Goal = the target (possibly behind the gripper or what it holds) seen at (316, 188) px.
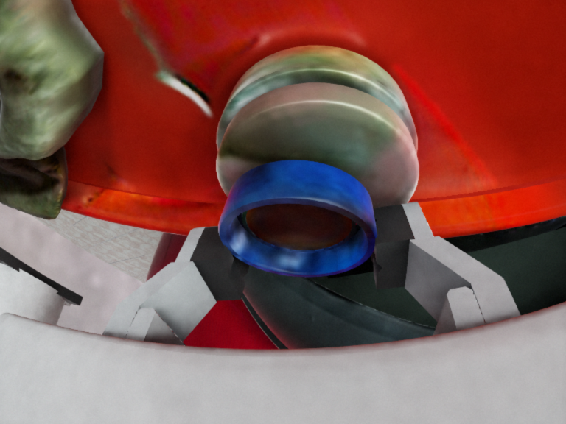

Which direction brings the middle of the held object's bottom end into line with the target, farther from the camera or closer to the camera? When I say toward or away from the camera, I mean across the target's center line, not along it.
Closer
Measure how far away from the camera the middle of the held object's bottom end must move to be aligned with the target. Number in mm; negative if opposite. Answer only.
-7.6
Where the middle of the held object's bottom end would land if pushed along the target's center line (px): (300,204)
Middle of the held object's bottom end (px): (300,208)
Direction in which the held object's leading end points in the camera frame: [0.10, -0.81, 0.57]
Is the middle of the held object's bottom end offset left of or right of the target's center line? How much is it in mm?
Left, 4.0 mm
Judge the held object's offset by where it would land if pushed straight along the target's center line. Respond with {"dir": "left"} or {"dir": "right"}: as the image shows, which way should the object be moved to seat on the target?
{"dir": "right"}
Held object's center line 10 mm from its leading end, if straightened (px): (297,239)
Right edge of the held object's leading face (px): (370,213)
